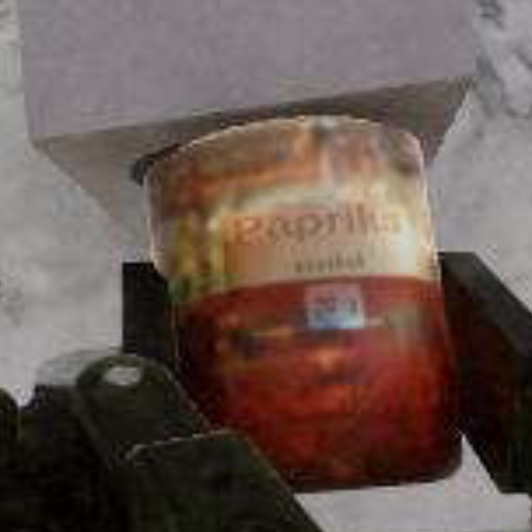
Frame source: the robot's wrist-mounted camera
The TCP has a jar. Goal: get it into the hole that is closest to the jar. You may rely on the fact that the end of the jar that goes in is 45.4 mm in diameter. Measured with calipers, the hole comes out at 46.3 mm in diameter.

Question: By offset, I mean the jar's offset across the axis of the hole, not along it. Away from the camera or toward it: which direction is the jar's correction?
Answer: Away from the camera.
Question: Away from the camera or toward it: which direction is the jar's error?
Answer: Toward the camera.
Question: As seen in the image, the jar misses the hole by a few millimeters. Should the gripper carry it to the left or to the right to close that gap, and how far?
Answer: To the left, 4 mm
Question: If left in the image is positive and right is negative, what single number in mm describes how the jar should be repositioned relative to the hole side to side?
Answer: +4 mm
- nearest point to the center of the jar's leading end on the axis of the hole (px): [258, 171]
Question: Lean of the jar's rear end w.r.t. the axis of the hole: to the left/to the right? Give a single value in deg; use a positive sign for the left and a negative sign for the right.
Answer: 0
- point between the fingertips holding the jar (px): [291, 309]
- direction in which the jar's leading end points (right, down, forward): [-0.08, -0.96, 0.26]
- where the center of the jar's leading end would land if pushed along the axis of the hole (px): [276, 140]
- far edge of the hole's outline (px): [261, 186]
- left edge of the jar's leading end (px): [161, 167]
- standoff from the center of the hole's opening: 2 mm
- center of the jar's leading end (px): [277, 151]
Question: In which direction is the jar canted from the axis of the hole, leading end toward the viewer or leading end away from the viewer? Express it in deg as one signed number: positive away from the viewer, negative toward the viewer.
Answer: 4
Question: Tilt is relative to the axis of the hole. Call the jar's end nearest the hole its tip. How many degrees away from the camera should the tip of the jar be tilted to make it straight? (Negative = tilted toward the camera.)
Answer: -4°
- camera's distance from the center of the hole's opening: 18.7 cm
